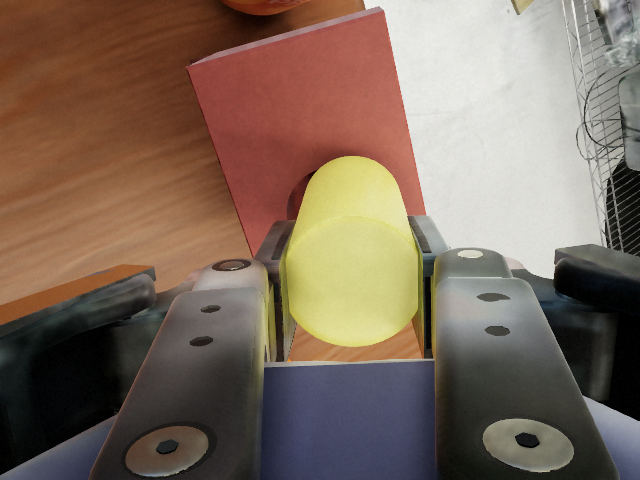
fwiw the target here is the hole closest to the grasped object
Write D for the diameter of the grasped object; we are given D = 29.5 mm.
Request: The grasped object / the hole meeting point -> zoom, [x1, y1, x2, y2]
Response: [160, 50, 470, 360]
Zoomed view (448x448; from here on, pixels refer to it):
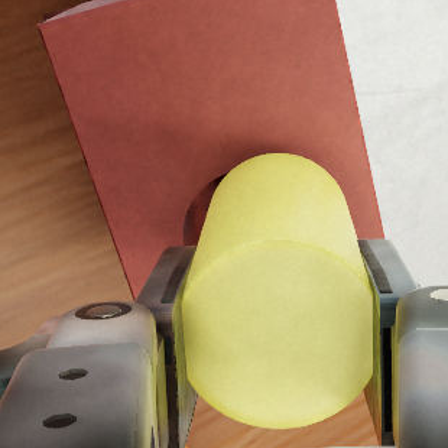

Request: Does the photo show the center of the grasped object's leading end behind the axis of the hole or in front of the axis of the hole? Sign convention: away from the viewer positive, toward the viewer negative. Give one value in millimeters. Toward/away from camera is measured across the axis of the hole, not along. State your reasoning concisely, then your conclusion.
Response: Leading end at (277,222), hole at (253,237)
Gap along the axis ≈ 3.9 mm
Pushed straight in, it lands at (278,215)
Its miss has a component of 22.9 px toward the viewer
Scale that way ≈ 4.31 px/mm
Offset = 22.9 / 4.31 = 5.3 mm
Answer: -5.3

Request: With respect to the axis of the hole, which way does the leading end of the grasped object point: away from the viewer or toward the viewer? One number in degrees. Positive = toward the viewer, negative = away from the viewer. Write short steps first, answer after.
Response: If it were straight, the grasped object would be seen about 21° from end-on
It's seen about 16° from end-on
Its tail end leans 21 - 16 = 5° toward the viewer, so its leading end points away from the viewer
Answer: -5

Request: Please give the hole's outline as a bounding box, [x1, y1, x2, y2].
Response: [182, 168, 325, 301]

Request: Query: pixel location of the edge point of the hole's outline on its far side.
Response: (250,301)

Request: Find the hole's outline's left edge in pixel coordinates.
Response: (182,233)

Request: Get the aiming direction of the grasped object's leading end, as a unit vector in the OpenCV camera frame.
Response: [0.06, -0.34, 0.94]

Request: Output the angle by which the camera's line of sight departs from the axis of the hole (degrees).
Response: 22 degrees

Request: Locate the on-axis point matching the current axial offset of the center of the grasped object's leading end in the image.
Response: (253,244)

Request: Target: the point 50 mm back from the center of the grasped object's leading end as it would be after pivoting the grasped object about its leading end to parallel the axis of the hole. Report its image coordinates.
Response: (275,336)
